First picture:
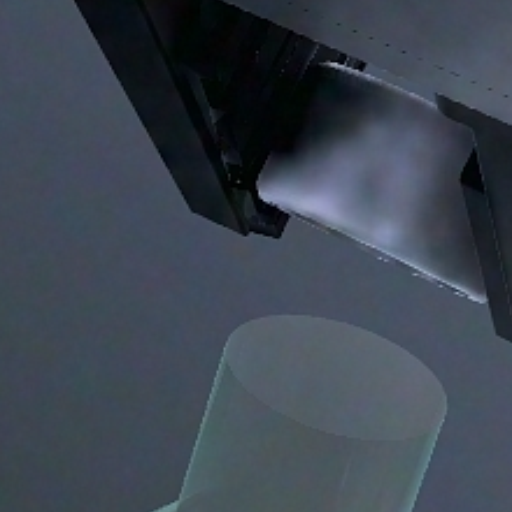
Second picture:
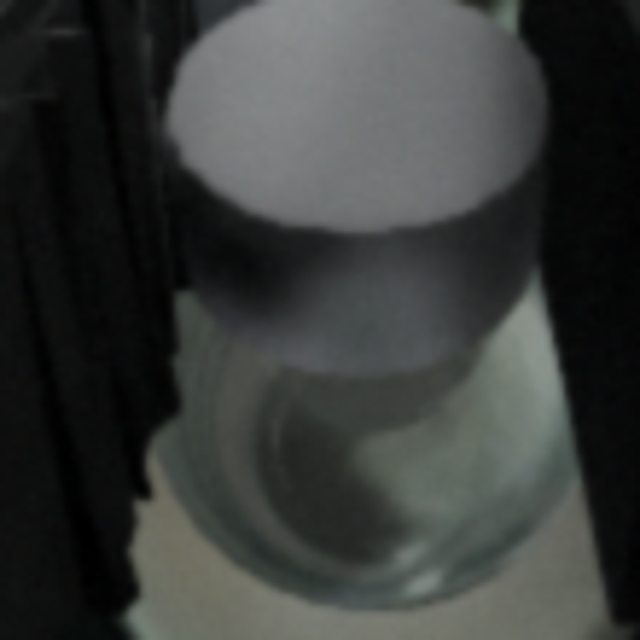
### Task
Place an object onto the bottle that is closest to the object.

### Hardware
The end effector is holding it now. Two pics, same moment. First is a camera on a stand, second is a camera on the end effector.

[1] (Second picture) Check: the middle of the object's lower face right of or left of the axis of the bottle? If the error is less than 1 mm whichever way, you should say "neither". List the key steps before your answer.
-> Lower end at x=360, y=241, bottle at x=371, y=283
Gap along the axis ≈ 13.7 mm
Pushed straight on, it lands at x=363, y=281
Its miss has a component of 8.4 px left
Scale that way ≈ 12.27 px/mm
Offset = 8.4 / 12.27 = 0.7 mm
Final answer: neither
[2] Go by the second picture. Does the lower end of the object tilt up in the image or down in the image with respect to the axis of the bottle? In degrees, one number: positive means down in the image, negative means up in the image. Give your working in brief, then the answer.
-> Lower end at x=360, y=241
10 mm back along its center line: x=358, y=135
If it were straight, that would be at x=357, y=202
The difference has a component of 72.7 px up in the image
At about 15.12 px/mm, that's 72.7 / 15.12 = 4.8 mm
Its back end leans asin(4.8 / 10) = 29° that way, so its lower end points down in the image
Final answer: 29
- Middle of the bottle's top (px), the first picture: x=336, y=375
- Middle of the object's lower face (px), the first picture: x=371, y=250
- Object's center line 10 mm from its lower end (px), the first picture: x=417, y=153
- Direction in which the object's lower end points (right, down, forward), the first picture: [-0.43, 0.90, 0.04]
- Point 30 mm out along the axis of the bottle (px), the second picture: x=367, y=175
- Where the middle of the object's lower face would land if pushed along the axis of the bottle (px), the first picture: x=331, y=372
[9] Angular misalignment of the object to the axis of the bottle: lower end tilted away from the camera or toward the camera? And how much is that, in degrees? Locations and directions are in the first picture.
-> Toward, 28°
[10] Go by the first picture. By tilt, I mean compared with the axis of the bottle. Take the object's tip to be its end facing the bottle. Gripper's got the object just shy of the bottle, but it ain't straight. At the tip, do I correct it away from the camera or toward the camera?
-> Away
